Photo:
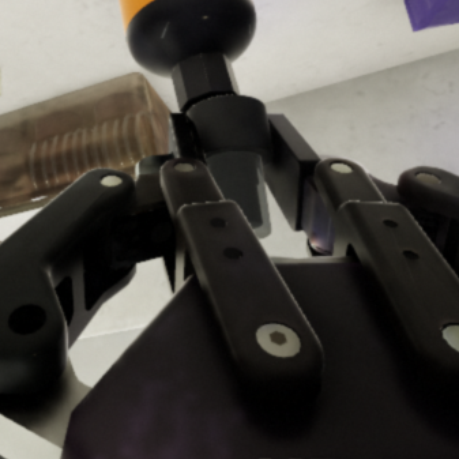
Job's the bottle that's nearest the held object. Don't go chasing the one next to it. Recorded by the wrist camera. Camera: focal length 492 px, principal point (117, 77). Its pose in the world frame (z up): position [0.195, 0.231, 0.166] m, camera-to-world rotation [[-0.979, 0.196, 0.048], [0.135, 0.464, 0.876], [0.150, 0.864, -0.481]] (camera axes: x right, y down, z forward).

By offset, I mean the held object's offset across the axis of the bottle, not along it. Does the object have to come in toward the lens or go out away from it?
in
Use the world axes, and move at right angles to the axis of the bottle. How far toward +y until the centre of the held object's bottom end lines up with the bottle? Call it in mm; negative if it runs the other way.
-1.2
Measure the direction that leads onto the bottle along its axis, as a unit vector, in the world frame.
[0.00, 0.00, -1.00]
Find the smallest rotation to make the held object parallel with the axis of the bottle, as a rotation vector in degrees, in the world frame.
[-2, -7, 0]
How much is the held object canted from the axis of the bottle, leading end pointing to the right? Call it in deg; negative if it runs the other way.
7
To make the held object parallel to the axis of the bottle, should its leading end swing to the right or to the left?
Left
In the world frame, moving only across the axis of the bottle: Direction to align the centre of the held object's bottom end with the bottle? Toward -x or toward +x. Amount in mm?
+x, 4.3 mm
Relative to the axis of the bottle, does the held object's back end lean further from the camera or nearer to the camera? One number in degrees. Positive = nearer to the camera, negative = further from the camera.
3
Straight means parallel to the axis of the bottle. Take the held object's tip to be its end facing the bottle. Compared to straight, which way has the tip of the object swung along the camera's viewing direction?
Away from the camera
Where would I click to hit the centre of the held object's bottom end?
(225, 112)
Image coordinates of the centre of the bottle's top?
(210, 104)
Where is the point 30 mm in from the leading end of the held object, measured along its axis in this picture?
(238, 202)
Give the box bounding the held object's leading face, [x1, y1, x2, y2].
[185, 94, 265, 127]
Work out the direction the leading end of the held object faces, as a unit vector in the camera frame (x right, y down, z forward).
[-0.02, -0.87, 0.50]
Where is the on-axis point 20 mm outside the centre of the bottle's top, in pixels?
(225, 161)
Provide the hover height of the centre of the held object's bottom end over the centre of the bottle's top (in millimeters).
3.0 mm
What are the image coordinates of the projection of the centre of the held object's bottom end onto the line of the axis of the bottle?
(212, 113)
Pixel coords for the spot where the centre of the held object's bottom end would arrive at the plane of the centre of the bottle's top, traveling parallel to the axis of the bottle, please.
(222, 103)
